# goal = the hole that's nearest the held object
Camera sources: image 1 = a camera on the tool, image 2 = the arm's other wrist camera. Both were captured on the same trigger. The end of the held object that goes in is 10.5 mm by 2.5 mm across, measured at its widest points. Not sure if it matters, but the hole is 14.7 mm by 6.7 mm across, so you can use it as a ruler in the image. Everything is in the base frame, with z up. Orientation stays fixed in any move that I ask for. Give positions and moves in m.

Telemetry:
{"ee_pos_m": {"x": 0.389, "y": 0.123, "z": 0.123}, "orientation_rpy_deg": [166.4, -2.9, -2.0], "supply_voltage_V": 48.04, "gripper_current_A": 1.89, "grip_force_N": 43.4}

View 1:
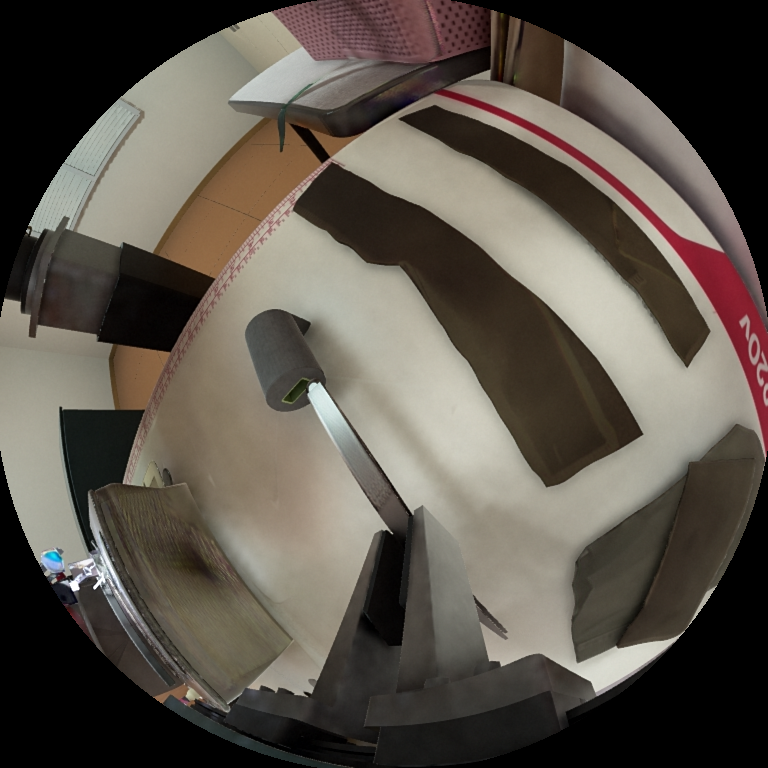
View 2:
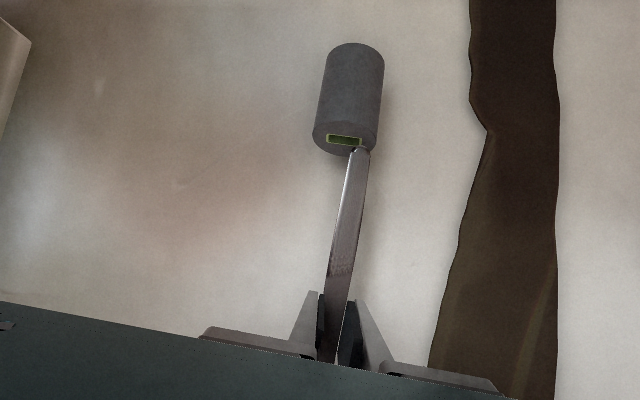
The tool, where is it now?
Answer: {"x": 0.389, "y": 0.123, "z": 0.123}
